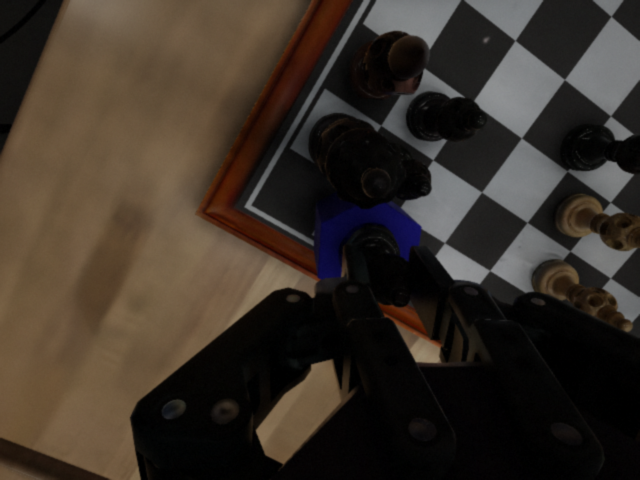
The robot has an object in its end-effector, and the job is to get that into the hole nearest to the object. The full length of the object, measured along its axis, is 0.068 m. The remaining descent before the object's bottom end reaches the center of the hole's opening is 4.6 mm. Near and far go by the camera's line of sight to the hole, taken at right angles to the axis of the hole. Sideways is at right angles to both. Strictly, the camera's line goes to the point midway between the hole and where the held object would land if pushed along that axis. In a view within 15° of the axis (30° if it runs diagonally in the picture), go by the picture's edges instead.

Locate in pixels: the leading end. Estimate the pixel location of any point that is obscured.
(372, 253)
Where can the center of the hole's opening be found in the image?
(369, 252)
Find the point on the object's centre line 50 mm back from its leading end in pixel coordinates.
(390, 282)
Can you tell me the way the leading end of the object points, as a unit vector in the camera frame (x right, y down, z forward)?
[-0.02, -0.19, 0.98]
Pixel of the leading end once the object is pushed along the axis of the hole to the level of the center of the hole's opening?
(370, 250)
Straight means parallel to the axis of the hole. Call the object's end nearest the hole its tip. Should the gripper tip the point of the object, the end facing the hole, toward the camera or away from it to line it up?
Toward the camera
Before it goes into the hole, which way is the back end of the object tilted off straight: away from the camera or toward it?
The back end is tilted 7° toward the camera.
